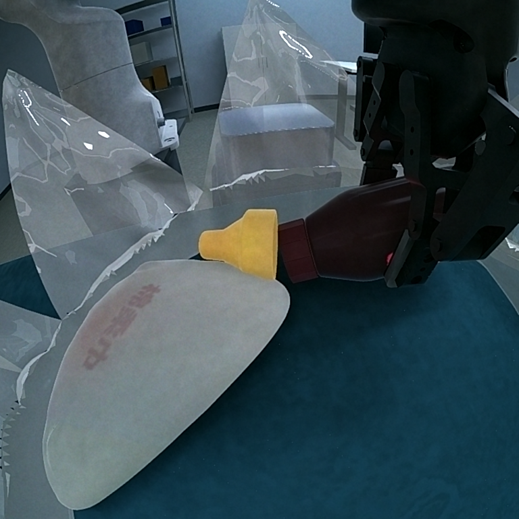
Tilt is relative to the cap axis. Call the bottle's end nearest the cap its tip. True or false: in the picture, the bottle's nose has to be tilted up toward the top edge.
True
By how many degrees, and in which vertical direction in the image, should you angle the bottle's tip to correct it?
15.8° up
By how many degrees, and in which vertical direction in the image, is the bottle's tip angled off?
15.8° down
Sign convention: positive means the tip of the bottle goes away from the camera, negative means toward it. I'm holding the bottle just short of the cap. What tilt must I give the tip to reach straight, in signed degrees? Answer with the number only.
-7.8
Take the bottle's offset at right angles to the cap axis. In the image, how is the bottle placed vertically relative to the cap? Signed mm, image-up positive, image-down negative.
-4.5 mm
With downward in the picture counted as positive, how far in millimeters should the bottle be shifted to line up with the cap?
-4.5 mm
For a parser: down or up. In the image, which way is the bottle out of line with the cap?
down
